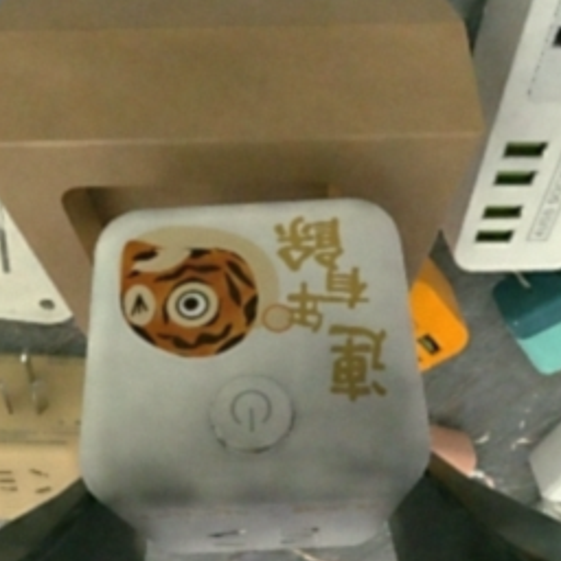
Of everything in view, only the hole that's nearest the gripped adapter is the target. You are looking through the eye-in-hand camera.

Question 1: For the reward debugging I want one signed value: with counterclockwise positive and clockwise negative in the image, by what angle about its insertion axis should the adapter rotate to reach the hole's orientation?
-2°
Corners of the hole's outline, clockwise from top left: (52, 187), (345, 180), (319, 314), (118, 319)
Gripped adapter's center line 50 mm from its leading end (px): (260, 492)

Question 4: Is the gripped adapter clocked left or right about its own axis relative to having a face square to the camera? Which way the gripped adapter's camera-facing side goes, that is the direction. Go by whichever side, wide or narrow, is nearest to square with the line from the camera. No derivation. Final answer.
Left
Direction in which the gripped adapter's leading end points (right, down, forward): [-0.04, -0.92, 0.39]
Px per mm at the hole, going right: 3.9

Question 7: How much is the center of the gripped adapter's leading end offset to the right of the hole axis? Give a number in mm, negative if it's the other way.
+9.9

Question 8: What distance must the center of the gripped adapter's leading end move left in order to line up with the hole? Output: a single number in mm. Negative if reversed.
+9.9

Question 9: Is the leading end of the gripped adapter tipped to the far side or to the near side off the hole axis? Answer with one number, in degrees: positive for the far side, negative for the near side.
+3

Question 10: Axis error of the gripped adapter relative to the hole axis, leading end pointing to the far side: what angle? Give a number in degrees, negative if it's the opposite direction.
+3

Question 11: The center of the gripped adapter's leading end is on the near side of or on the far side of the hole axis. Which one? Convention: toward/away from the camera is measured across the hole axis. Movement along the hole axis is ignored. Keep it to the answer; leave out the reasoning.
Near side

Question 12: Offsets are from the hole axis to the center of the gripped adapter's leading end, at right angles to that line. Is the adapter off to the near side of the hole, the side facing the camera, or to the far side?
near
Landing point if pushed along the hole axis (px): (250, 228)
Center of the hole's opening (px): (211, 262)
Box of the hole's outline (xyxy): [52, 180, 345, 319]
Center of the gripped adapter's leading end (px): (251, 277)
